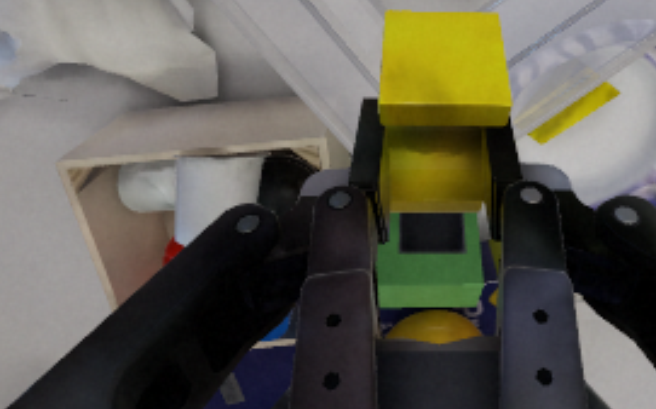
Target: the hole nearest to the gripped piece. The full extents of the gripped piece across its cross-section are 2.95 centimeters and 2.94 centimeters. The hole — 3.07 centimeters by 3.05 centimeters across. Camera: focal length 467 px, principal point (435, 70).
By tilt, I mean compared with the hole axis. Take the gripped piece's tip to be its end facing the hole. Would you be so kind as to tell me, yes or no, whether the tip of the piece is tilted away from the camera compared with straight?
Yes
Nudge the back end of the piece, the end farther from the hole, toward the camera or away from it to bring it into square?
Away from it
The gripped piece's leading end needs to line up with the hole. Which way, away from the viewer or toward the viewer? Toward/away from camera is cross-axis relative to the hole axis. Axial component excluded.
away
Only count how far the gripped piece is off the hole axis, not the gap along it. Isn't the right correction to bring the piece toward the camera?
No
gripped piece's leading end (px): (433, 169)
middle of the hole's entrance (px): (431, 220)
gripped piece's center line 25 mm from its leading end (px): (437, 129)
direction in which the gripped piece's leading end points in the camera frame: [-0.05, 0.63, 0.77]
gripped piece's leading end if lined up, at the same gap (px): (444, 111)
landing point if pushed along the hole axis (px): (422, 270)
